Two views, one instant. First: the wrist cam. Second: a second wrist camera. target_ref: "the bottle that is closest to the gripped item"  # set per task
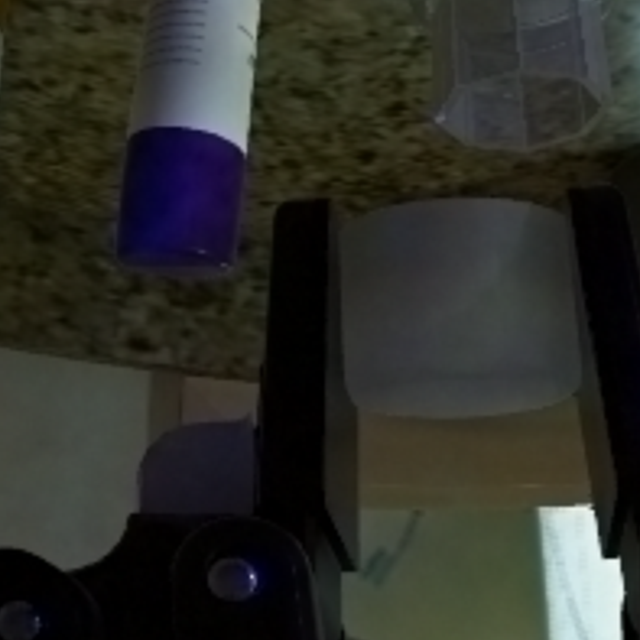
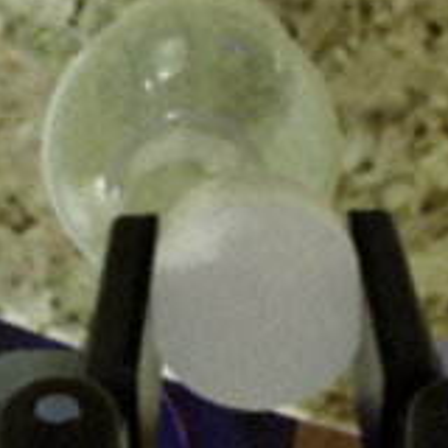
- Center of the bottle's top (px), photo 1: [524, 113]
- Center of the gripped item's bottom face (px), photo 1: [455, 240]
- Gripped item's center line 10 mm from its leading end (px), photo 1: [459, 321]
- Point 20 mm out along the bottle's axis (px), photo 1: [538, 259]
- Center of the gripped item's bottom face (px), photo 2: [252, 268]
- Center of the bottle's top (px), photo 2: [185, 217]
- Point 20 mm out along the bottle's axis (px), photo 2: [181, 257]
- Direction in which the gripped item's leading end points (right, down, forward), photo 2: [-0.05, -0.02, 1.00]
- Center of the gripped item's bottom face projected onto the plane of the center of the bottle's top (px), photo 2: [248, 231]
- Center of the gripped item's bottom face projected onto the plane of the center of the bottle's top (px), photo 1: [448, 108]
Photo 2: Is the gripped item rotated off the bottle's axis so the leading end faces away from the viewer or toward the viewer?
Away
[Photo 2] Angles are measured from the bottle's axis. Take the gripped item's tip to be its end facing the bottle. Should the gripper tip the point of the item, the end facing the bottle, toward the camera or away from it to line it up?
Toward the camera
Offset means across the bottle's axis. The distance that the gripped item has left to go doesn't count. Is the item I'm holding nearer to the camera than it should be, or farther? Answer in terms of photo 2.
It's farther than it should be.
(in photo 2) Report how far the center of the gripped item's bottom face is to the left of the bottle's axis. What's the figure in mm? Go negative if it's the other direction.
-9.6
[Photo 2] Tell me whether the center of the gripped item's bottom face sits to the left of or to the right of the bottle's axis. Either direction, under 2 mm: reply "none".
Right
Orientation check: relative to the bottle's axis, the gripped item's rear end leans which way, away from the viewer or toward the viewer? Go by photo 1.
Away
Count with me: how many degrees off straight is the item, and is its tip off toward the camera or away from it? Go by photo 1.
2 degrees, toward the camera.
